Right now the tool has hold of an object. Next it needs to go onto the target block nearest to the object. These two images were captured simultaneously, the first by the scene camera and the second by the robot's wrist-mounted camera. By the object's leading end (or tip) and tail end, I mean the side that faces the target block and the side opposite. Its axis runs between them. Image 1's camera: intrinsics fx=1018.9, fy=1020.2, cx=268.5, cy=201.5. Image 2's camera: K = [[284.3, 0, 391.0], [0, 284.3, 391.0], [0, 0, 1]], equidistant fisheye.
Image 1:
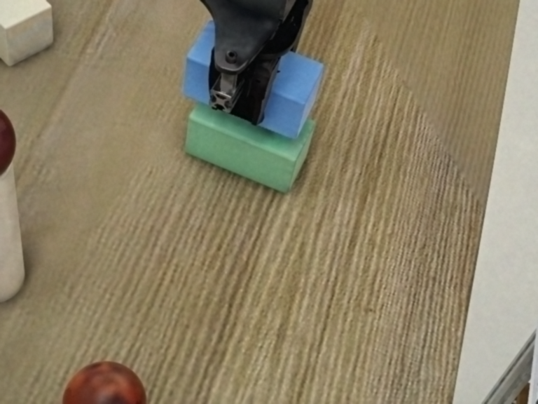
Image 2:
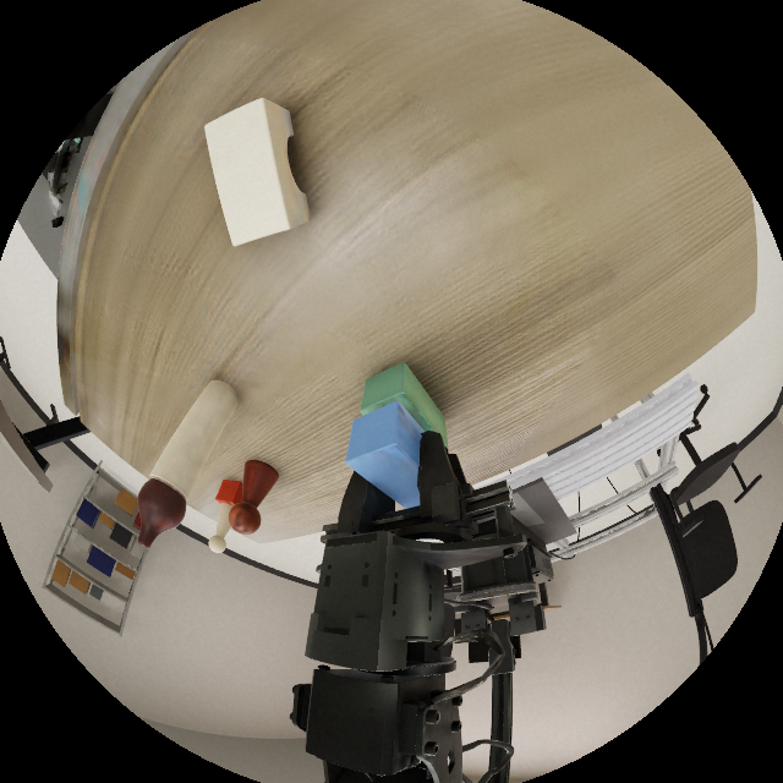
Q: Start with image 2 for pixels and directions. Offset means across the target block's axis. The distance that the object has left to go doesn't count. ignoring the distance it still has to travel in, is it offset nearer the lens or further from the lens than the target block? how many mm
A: nearer the lens, 4.0 mm
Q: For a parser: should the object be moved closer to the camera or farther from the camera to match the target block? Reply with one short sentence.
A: It should be moved farther from the camera.
